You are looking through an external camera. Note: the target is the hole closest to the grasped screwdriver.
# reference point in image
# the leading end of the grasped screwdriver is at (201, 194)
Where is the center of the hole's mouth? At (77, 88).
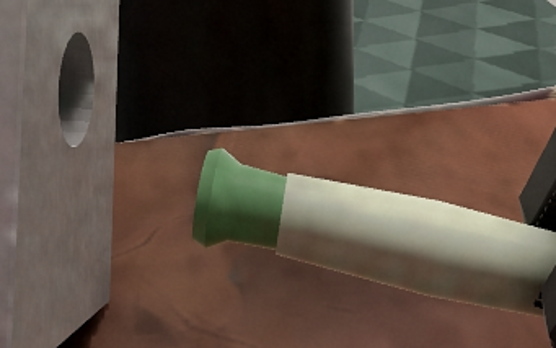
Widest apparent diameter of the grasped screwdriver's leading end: 99 px
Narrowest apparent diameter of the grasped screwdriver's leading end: 9 px
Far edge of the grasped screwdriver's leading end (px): (206, 192)
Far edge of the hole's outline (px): (93, 92)
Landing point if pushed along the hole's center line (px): (67, 182)
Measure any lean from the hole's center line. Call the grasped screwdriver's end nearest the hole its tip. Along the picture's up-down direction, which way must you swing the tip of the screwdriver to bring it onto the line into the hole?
Downward
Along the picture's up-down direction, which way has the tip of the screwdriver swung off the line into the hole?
Upward
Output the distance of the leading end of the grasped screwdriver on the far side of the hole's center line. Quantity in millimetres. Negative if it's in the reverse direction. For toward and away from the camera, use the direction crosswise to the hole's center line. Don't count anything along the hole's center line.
-2
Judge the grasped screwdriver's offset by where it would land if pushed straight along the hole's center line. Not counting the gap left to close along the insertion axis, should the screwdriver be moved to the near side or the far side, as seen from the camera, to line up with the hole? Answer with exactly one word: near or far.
far
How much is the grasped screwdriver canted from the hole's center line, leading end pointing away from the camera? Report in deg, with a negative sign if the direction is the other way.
-4
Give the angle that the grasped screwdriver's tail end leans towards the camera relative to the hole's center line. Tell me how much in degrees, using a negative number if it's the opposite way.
-4
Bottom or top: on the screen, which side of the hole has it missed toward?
bottom
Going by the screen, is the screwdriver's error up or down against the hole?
The error is down on the screen.
